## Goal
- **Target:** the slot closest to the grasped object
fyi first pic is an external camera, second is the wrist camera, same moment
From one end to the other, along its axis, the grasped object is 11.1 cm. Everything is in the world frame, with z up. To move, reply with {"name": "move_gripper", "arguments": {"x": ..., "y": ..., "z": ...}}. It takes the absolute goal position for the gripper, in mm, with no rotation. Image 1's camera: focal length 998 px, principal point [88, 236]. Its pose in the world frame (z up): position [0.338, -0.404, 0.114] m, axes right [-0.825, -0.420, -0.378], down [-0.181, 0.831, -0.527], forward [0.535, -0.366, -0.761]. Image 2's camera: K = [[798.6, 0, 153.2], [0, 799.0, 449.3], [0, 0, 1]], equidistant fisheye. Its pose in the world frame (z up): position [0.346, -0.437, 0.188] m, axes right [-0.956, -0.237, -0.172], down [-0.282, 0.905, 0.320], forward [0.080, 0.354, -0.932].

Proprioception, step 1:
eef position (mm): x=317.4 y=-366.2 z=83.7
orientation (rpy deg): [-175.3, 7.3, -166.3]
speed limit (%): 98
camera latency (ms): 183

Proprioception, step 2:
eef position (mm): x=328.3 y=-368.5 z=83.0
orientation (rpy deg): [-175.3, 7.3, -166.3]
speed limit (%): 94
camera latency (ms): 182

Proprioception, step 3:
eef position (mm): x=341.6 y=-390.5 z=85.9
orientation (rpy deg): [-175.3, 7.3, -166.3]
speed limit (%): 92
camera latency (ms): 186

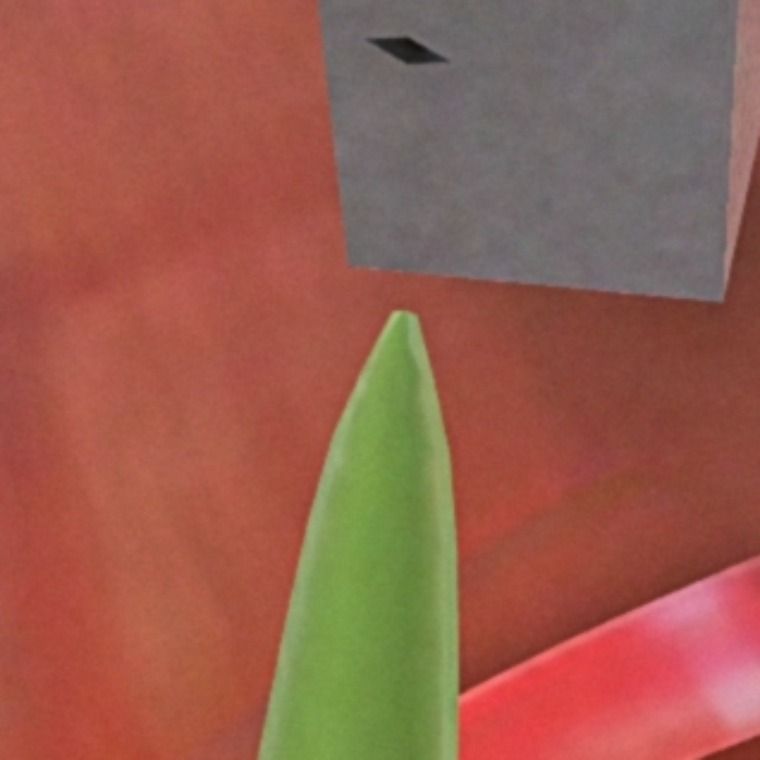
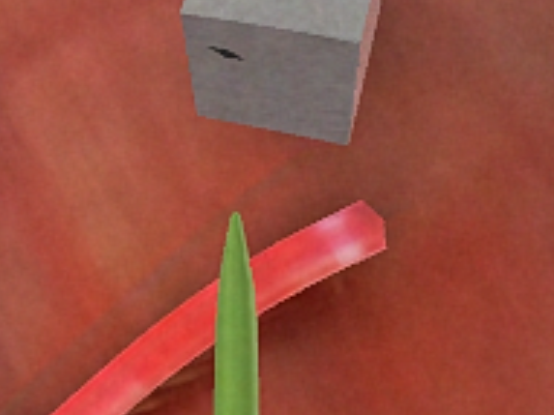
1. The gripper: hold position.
{"name": "move_gripper", "arguments": {"x": 341.6, "y": -390.5, "z": 85.9}}
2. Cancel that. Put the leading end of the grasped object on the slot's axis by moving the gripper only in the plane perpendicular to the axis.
{"name": "move_gripper", "arguments": {"x": 350.3, "y": -394.3, "z": 92.1}}
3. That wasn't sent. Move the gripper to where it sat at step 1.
{"name": "move_gripper", "arguments": {"x": 317.4, "y": -366.2, "z": 83.7}}
